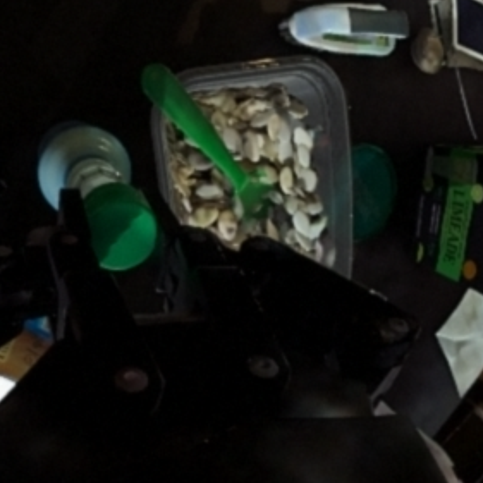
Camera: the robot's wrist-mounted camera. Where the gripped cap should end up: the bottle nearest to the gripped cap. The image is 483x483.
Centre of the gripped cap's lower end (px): (112, 215)
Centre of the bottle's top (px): (103, 199)
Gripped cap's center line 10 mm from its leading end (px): (117, 226)
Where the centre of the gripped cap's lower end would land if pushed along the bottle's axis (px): (109, 210)
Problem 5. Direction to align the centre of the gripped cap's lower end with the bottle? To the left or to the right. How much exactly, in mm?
3 mm left
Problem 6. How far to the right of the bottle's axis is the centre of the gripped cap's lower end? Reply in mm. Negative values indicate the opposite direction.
3
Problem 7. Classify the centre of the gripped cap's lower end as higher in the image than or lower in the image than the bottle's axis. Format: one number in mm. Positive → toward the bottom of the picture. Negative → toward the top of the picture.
4
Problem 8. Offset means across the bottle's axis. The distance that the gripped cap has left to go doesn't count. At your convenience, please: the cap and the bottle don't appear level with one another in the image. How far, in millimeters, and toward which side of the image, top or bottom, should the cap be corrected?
Toward the top, 4 mm
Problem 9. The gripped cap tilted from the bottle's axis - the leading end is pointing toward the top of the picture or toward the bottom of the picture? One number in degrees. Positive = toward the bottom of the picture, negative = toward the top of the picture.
-8.6
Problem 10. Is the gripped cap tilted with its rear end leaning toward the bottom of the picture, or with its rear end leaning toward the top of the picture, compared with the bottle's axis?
Down
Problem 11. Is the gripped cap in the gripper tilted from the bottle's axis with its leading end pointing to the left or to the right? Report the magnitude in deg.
1.2° left
